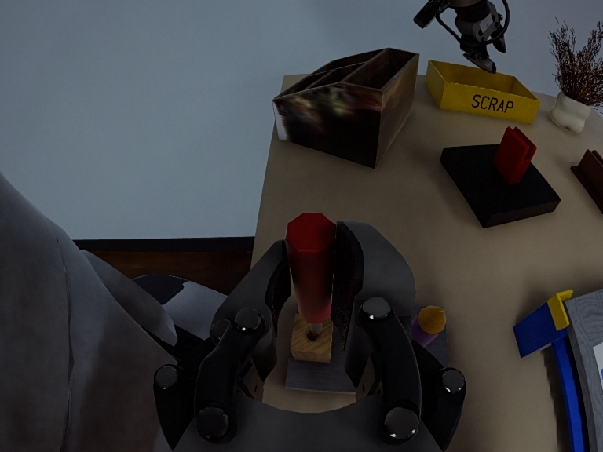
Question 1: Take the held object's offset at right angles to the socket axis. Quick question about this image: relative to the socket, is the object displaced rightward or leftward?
It's displaced rightward.
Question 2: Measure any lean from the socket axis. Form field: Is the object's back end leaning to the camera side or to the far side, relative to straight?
The back end leans 2° to the camera side.
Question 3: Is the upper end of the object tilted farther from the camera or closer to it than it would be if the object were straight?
closer
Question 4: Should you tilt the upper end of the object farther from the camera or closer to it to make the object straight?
farther
